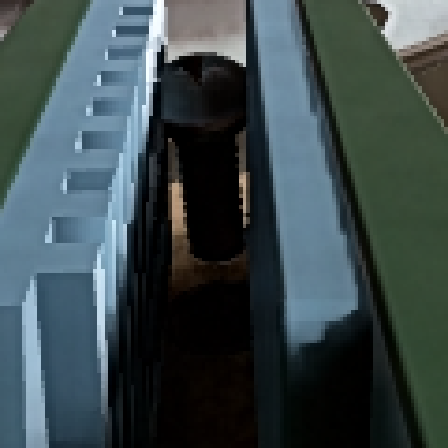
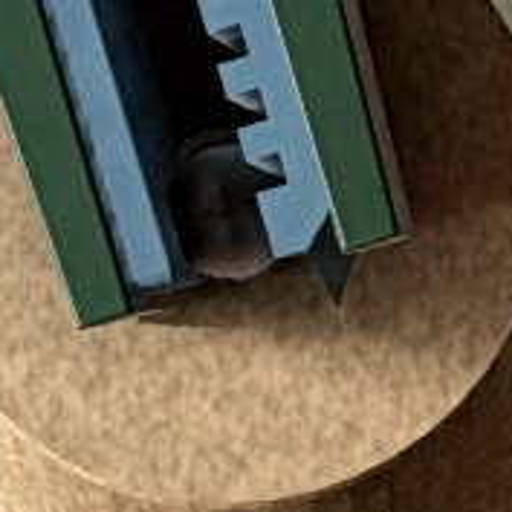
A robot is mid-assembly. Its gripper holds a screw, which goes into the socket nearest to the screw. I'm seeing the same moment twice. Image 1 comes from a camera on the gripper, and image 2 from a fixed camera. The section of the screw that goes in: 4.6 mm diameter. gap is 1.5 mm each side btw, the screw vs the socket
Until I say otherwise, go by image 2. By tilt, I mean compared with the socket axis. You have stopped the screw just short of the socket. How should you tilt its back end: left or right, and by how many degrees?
Right, 3.1°
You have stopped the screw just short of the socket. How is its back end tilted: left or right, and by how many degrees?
Left, 3.1°
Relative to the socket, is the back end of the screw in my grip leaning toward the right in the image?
No
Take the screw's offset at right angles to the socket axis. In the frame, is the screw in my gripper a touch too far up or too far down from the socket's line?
down
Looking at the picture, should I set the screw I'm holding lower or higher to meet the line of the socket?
higher
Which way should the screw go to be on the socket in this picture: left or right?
left
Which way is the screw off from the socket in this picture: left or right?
right
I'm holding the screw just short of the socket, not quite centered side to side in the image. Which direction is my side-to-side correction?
Leftward.
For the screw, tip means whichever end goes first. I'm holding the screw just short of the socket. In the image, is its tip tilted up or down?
Down
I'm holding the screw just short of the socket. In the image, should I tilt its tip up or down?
Up
